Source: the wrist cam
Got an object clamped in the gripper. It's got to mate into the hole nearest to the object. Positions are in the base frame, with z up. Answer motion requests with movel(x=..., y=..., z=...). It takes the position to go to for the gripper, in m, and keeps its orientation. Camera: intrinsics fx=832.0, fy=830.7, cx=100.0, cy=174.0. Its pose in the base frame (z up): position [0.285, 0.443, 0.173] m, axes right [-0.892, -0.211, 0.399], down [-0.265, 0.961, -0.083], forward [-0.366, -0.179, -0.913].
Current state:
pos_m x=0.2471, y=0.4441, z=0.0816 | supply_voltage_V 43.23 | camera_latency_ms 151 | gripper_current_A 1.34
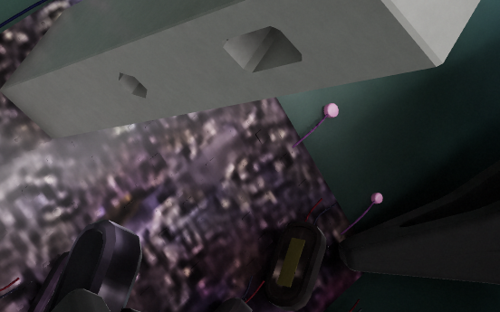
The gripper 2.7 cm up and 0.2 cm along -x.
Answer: movel(x=0.2451, y=0.4441, z=0.1086)
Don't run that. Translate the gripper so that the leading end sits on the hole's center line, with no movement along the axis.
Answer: movel(x=0.2459, y=0.4446, z=0.0847)
